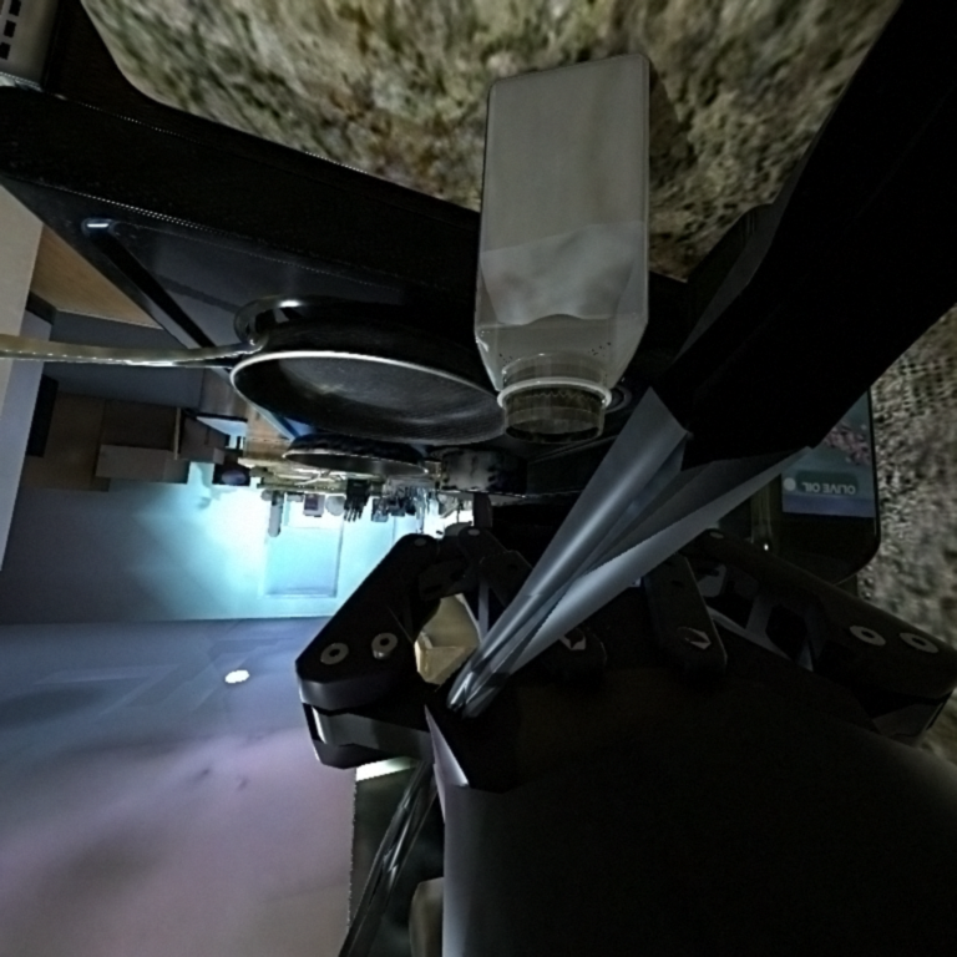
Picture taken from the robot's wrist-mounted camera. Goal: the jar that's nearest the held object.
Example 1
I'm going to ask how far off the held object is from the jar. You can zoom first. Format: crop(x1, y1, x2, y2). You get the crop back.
crop(370, 360, 610, 600)
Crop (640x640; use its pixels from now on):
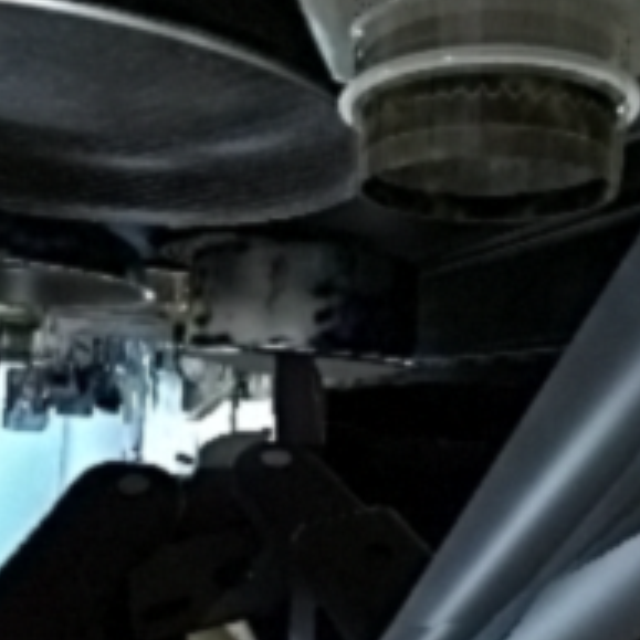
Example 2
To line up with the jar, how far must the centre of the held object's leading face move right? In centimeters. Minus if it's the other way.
0.1
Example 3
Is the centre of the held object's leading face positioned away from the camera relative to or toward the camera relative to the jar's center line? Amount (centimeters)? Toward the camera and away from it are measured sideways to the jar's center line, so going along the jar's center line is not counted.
Hard to tell from this view: somewhere between 2.2 cm toward and 1.1 cm toward. A closer look or another angle would help.
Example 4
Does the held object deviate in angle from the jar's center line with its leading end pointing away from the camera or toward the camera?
toward
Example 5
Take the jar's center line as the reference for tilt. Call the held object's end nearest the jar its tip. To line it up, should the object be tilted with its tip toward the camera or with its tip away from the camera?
Tilt it 12° with its tip away from the camera.
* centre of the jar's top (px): (482, 193)
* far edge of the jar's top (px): (481, 221)
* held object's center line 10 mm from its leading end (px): (469, 466)
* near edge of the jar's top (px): (484, 155)
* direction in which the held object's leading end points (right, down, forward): [0.00, -1.00, -0.09]
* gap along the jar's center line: 4.1 cm
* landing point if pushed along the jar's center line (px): (479, 171)
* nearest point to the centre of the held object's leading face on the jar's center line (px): (474, 409)
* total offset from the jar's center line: 1.5 cm
